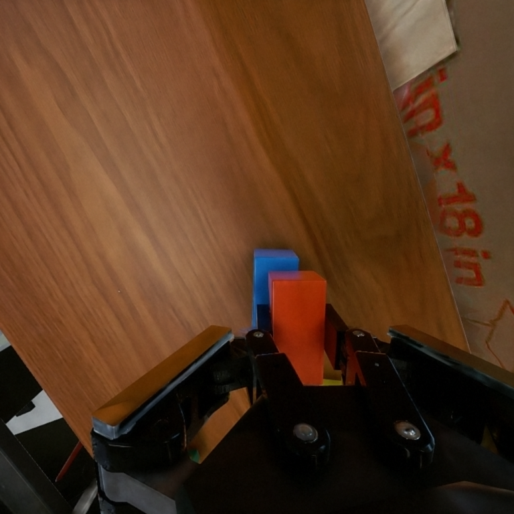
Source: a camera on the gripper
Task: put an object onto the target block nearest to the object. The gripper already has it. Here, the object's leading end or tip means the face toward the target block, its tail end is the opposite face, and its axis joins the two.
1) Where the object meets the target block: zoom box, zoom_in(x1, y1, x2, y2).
zoom_in(200, 200, 380, 380)
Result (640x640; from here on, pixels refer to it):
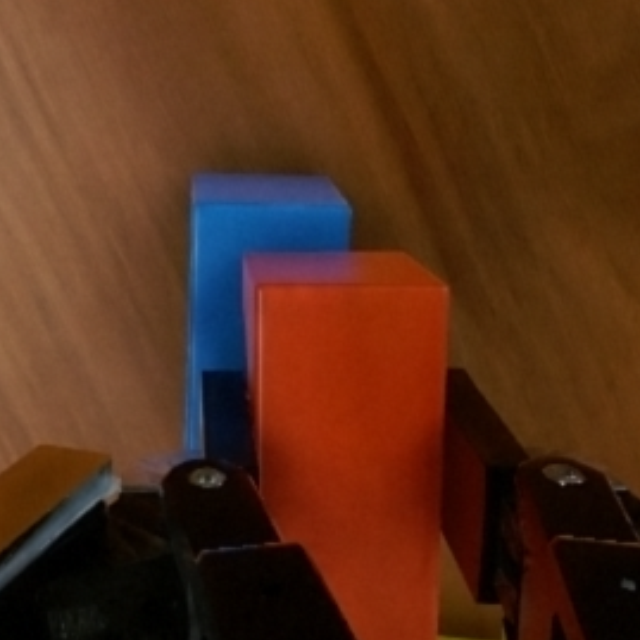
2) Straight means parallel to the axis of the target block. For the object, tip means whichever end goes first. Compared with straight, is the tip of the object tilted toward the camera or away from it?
The tip is tilted 5.5° away from the camera.
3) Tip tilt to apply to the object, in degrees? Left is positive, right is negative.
-1.9°
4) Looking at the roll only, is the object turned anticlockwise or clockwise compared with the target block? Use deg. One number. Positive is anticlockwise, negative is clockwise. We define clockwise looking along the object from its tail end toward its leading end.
+1.5
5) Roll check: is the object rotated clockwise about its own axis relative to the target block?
No
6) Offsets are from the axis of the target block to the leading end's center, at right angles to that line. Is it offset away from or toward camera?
Away
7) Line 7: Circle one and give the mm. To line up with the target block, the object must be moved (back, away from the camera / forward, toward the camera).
Forward, toward the camera, 10.1 mm
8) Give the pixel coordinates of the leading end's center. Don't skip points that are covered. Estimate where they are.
[321, 412]
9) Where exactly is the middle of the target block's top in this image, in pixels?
[265, 362]
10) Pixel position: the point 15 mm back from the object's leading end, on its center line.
[333, 442]
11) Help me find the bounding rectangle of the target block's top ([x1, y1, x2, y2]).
[182, 201, 354, 512]
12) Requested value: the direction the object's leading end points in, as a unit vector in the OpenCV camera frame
[-0.01, -0.12, 0.99]
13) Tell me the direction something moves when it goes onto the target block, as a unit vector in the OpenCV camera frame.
[0.00, -0.22, 0.98]
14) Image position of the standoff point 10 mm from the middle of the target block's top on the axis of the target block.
[269, 384]
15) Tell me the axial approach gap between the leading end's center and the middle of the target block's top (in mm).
4.4 mm
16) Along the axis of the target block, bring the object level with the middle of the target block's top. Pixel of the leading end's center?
[318, 402]
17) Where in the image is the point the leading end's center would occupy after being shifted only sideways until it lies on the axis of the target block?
[266, 371]
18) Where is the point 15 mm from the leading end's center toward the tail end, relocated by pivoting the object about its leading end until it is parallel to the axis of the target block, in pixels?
[332, 451]
